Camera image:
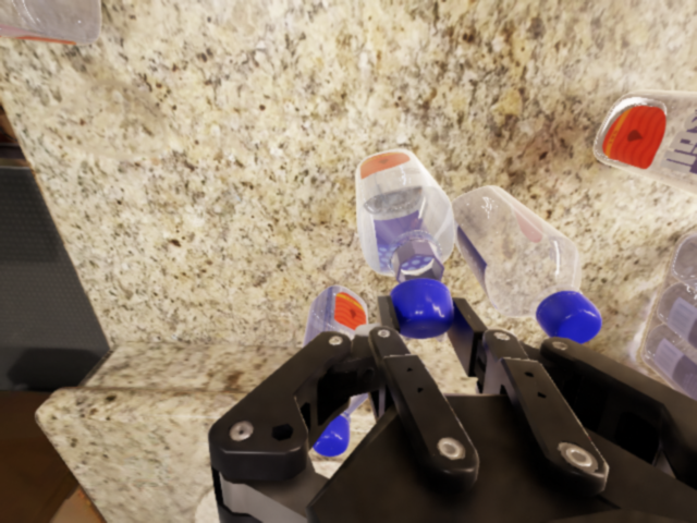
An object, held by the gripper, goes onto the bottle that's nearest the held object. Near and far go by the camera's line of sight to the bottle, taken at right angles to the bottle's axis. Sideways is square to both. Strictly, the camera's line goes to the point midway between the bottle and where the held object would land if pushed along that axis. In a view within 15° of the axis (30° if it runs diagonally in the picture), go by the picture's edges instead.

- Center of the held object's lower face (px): (418, 293)
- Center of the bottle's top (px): (420, 274)
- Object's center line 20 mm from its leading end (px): (422, 328)
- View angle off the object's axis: 60 degrees
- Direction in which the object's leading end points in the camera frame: [0.03, -0.81, 0.59]
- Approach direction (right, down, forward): [0.01, -0.50, 0.87]
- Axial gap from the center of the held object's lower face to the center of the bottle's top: 10 mm
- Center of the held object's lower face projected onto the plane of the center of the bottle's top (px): (415, 282)
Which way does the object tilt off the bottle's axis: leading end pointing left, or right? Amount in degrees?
Right, 10 degrees
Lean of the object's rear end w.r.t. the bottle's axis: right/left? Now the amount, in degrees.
Left, 10 degrees
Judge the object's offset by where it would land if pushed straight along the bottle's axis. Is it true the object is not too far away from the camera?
No
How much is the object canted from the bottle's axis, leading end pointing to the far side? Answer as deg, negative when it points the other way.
-22
